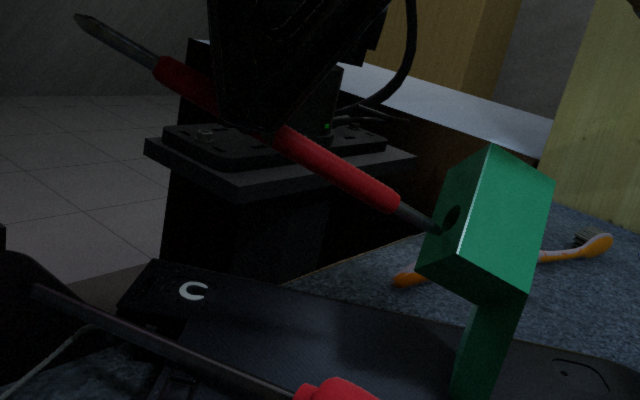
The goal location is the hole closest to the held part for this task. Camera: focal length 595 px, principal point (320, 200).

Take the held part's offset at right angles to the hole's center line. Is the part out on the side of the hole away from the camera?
No

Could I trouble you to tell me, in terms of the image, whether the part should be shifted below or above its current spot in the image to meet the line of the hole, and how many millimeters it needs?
Above, 5 mm

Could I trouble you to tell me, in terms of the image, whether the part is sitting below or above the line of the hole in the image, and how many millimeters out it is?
Below, 5 mm

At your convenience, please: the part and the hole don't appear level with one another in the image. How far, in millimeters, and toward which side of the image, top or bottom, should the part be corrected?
Toward the top, 5 mm

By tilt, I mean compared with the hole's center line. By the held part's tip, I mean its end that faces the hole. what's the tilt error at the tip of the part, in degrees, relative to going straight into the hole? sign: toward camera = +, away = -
-9.8°
